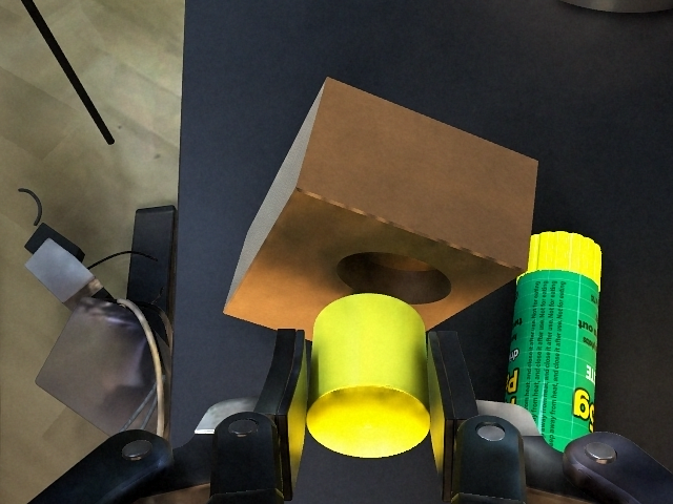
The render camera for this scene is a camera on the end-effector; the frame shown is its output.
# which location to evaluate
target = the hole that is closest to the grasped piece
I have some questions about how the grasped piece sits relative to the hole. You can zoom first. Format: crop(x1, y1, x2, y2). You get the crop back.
crop(190, 170, 520, 500)
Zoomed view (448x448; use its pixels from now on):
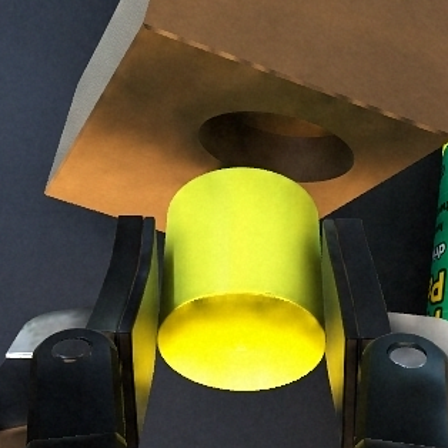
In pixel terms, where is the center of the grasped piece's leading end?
(242, 220)
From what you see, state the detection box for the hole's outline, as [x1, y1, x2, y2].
[198, 111, 354, 182]
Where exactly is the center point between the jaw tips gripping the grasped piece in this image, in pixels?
(241, 263)
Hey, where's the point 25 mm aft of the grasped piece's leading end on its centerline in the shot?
(241, 325)
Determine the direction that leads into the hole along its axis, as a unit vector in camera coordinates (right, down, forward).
[0.21, -0.88, 0.43]
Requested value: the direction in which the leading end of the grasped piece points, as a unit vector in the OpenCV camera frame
[0.04, -0.66, 0.75]
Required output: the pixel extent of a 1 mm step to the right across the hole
4.8
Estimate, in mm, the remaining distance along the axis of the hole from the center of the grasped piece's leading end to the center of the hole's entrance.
17.4 mm
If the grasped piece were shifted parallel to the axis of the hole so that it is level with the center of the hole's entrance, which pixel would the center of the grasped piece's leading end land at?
(258, 142)
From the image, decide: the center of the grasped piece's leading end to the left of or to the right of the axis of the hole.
left
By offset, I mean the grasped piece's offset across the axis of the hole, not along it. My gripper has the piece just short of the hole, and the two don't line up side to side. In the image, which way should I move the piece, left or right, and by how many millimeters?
Right, 3.7 mm
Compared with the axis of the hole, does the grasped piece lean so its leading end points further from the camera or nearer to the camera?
further
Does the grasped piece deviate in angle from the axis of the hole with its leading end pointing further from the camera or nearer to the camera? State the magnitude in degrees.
further, 23°
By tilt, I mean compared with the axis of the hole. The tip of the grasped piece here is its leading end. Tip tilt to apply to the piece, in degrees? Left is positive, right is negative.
-8°
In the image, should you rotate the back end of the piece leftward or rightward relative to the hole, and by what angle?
Leftward, 8°
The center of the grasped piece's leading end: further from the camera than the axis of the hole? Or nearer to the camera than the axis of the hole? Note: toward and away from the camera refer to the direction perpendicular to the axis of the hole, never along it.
nearer
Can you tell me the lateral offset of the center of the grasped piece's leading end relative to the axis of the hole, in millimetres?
4.0 mm
